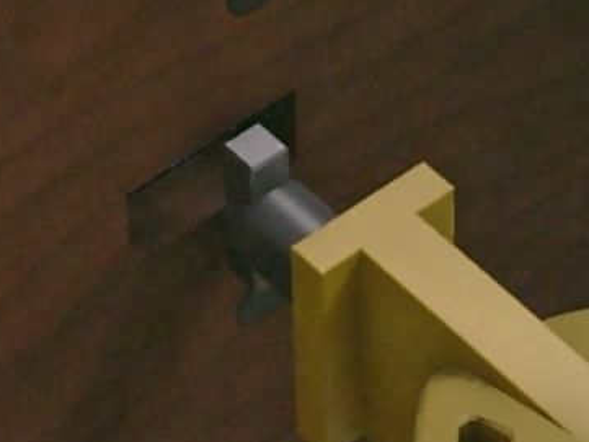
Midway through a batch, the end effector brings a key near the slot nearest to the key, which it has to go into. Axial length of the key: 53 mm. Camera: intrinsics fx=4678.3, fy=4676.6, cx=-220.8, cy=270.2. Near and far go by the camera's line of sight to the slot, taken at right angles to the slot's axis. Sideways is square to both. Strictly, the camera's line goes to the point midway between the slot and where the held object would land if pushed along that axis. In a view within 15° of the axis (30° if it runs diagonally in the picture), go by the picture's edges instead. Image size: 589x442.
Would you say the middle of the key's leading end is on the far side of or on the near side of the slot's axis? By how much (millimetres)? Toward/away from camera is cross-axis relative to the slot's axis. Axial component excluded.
Far side, 2.7 mm
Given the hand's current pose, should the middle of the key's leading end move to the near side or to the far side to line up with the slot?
Near side
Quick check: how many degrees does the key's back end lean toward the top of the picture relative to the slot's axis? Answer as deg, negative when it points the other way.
0
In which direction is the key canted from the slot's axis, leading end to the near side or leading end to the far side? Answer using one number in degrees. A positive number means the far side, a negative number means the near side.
1
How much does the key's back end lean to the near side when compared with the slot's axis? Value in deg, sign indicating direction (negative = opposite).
1
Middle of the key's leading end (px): (242, 195)
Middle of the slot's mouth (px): (211, 177)
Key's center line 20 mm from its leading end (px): (399, 335)
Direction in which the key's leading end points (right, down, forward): [-0.58, -0.58, 0.57]
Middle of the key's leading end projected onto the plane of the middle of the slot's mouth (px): (229, 183)
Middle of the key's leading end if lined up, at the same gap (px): (225, 189)
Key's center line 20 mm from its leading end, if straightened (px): (399, 337)
